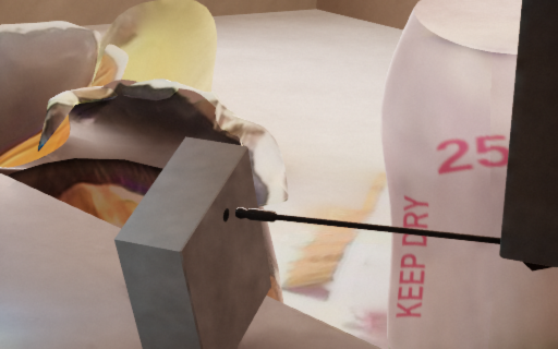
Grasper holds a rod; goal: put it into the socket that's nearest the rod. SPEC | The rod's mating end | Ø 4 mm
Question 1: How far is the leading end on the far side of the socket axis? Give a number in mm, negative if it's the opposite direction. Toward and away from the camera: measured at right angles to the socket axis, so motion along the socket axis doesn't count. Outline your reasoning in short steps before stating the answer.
Leading end at (235, 212), socket at (226, 215)
Gap along the axis ≈ 6.2 mm
Pushed straight in, it lands at (218, 209)
Its miss has a component of 8.4 px closer to the camera
Scale that way ≈ 1.2 px/mm
Offset = 8.4 / 1.2 = 7.0 mm
Answer: -7.0
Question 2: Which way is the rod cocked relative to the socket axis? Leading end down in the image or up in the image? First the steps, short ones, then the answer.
Leading end at (235, 212)
50 mm back along its center line: (382, 228)
If it were straight, that would be at (381, 237)
The difference has a component of 9.6 px up in the image
At about 3.19 px/mm, that's 9.6 / 3.19 = 3.0 mm
Its back end leans asin(3.0 / 50) = 3° that way, so its leading end points down in the image
Answer: down
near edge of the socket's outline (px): (223, 214)
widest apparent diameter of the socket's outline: 14 px
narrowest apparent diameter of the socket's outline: 5 px
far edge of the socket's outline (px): (228, 215)
